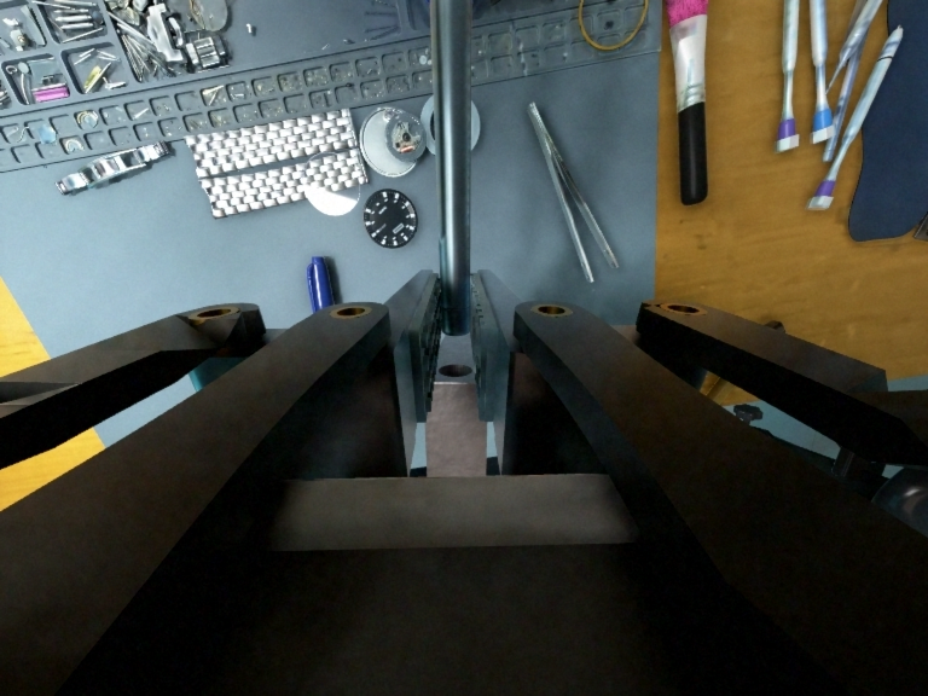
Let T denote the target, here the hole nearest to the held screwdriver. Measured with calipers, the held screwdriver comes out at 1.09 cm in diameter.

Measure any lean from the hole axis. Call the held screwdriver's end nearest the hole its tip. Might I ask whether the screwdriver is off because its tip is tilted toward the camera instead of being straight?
No
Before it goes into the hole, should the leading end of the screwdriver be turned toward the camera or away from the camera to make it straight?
toward
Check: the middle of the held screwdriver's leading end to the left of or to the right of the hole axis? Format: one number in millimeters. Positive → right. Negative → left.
0.4
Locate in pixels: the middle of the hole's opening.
(455, 370)
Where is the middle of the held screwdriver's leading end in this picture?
(456, 331)
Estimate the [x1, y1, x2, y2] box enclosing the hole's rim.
[438, 364, 472, 377]
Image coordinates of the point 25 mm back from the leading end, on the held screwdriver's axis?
(455, 265)
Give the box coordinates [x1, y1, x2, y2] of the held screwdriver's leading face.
[442, 326, 470, 336]
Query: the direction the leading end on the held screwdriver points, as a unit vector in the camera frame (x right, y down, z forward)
[0.00, 0.91, 0.41]
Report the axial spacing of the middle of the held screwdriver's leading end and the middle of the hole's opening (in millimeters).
16.3
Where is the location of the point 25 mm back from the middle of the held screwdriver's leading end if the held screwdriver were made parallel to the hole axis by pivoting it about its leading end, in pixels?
(455, 264)
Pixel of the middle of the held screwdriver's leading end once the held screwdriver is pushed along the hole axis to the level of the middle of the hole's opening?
(456, 370)
